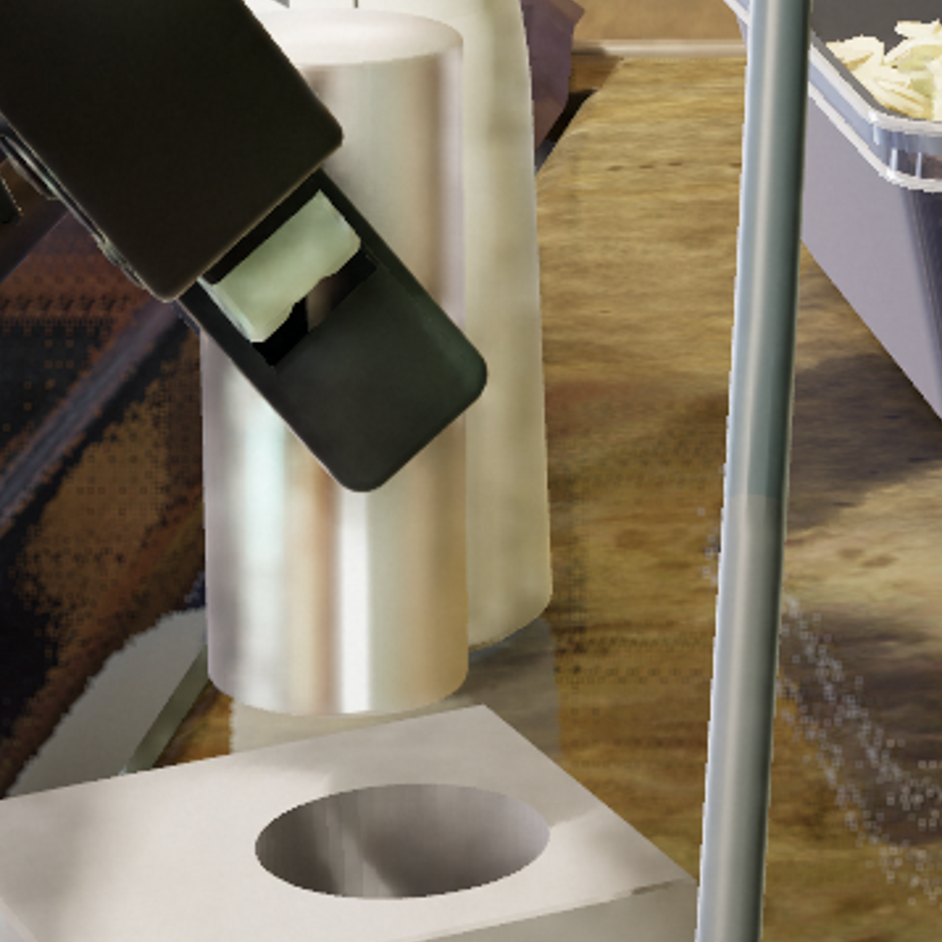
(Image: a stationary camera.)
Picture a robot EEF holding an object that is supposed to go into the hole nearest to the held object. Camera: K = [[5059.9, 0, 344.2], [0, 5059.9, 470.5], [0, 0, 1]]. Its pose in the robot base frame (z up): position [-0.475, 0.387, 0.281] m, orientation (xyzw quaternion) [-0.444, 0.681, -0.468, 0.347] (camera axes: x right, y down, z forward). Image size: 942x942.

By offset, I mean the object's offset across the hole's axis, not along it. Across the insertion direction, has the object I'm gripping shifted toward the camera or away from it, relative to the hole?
It has shifted away from the camera.

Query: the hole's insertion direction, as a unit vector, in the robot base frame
[0.00, 0.00, -1.00]

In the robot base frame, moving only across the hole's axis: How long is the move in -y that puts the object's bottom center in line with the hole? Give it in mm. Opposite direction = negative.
+5.5

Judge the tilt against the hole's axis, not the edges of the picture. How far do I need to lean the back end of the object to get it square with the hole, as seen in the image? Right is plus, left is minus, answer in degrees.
-3°

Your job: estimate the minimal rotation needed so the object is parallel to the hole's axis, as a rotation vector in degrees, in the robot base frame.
[-4, 0, 0]

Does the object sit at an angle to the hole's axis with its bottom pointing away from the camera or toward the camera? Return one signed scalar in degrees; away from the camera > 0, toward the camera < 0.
-2

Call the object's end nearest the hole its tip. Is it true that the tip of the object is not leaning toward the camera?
No

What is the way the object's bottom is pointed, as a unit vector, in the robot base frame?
[-0.01, 0.06, -1.00]
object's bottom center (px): (337, 675)
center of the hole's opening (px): (402, 839)
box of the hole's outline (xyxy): [254, 783, 549, 899]
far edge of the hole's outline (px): (398, 783)
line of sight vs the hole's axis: 67 degrees
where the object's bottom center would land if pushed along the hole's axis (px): (347, 836)
